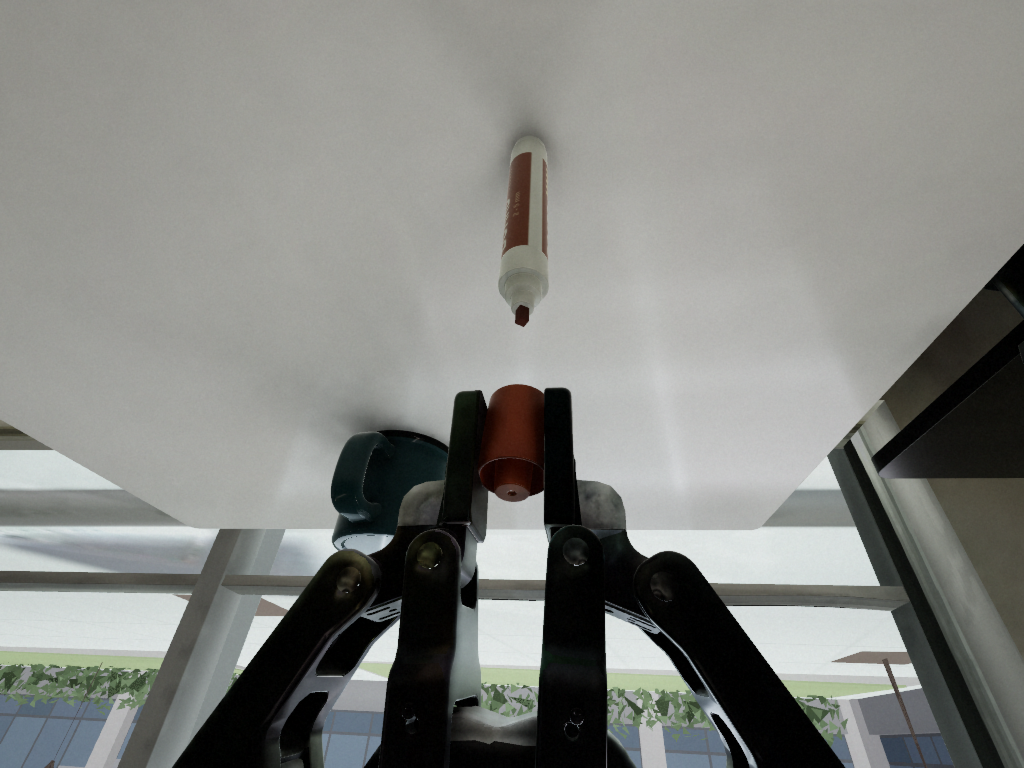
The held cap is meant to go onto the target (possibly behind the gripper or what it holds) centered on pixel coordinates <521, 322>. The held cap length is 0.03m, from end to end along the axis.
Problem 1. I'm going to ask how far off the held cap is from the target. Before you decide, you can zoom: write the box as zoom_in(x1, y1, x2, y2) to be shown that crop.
zoom_in(410, 250, 700, 540)
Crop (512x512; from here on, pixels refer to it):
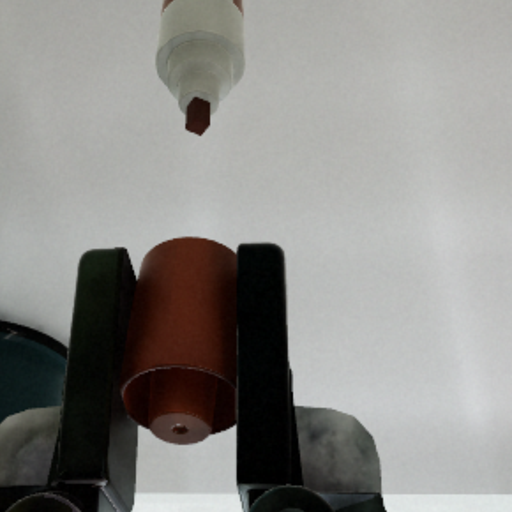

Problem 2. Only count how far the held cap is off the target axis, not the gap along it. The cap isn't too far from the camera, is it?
Yes, it is.

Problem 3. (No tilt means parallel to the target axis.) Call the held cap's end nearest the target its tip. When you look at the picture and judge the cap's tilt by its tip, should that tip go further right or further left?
The tip should go further left.

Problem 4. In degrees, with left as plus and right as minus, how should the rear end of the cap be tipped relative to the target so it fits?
-2°

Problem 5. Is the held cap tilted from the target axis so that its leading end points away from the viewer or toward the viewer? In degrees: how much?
away, 7 degrees

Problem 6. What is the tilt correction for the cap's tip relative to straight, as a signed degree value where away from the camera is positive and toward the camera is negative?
-7°

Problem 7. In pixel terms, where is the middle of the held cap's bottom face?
(193, 273)

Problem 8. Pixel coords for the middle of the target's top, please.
(197, 128)

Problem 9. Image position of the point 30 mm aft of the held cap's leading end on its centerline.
(179, 428)

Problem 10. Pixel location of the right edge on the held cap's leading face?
(247, 276)

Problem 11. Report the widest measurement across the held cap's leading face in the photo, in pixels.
108 px

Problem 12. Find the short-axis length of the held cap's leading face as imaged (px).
72 px

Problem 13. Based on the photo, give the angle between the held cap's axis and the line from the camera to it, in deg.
48 degrees

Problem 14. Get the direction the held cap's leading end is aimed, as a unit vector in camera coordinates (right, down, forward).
[0.08, -0.71, 0.70]

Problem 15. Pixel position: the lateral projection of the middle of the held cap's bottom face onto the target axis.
(191, 254)

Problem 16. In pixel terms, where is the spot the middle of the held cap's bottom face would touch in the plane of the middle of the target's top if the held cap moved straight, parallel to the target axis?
(198, 147)

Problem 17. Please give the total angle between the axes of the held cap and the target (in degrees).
7 degrees
